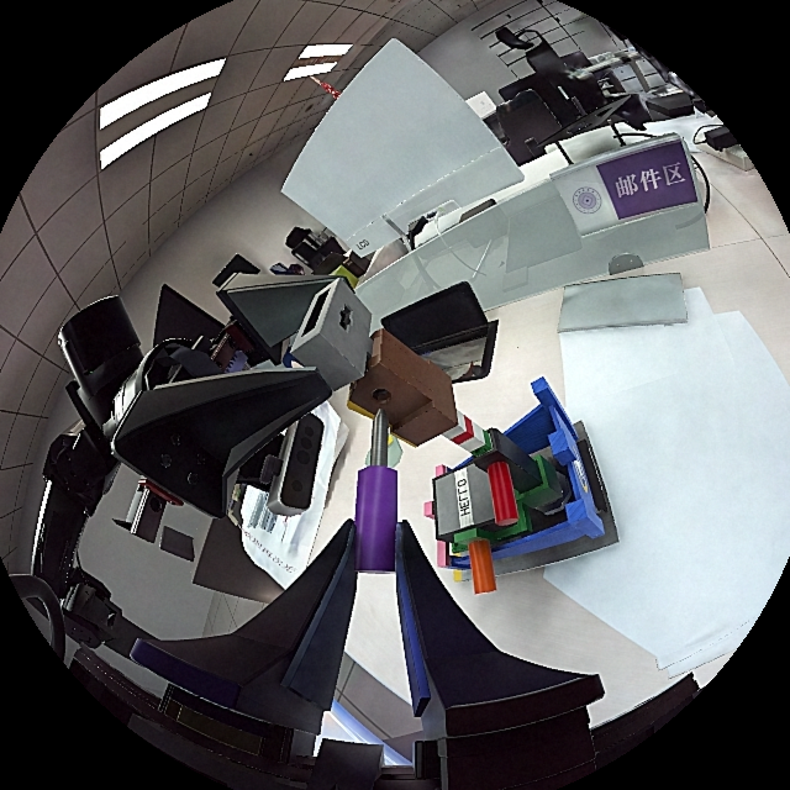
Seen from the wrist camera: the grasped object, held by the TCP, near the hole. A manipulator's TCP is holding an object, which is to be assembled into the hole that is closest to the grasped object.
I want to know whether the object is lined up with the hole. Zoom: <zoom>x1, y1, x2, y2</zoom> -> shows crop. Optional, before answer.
<zoom>310, 350, 440, 480</zoom>
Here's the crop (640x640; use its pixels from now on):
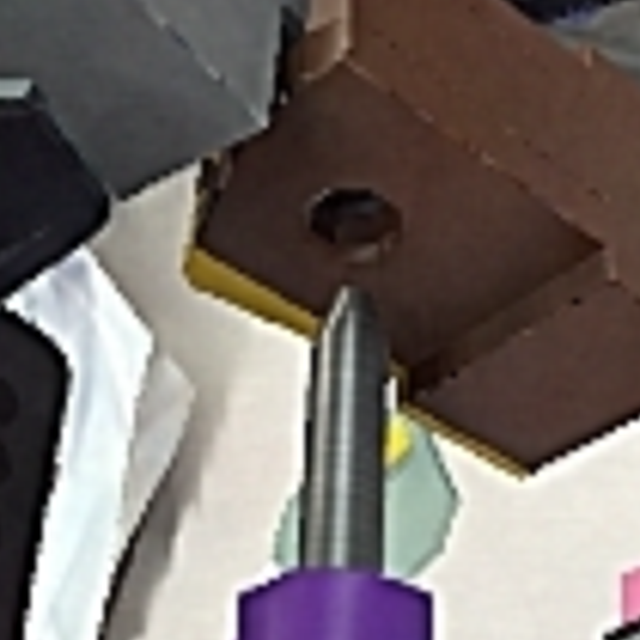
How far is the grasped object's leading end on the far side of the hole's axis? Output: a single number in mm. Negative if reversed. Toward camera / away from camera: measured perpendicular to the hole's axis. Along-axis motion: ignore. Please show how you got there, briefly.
Leading end at (352, 297), hole at (350, 224)
Gap along the axis ≈ 2.8 mm
Pushed straight in, it lands at (353, 274)
Its miss has a component of 49.2 px to the far side
Scale that way ≈ 7.4 px/mm
Offset = 49.2 / 7.4 = 6.6 mm
Answer: +6.6
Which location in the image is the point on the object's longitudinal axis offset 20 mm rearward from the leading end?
(343, 495)
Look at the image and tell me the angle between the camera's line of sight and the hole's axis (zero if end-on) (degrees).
48°
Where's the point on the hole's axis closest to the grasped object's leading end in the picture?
(349, 248)
